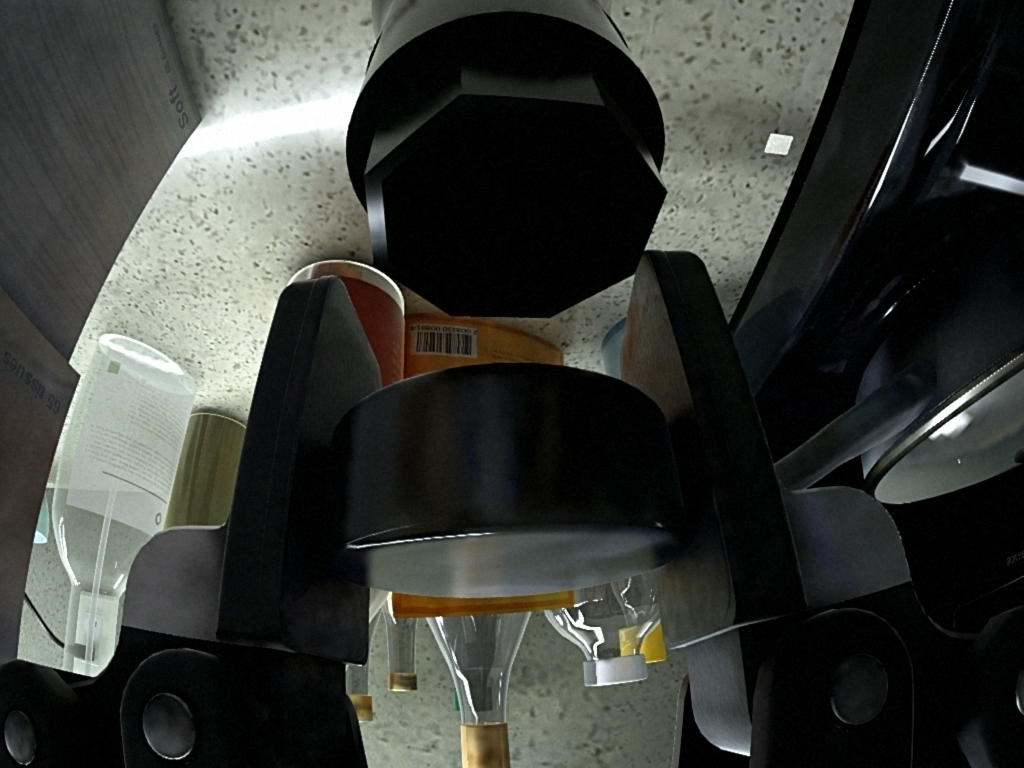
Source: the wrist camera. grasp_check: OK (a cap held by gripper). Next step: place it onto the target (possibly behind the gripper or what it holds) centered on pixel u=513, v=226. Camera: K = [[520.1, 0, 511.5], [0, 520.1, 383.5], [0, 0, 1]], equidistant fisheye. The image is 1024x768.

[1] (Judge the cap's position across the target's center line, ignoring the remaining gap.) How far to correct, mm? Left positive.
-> -3 mm
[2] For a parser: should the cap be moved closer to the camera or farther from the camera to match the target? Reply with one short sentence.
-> It should be moved closer to the camera.
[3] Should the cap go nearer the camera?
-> Yes
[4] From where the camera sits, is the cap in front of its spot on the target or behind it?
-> behind
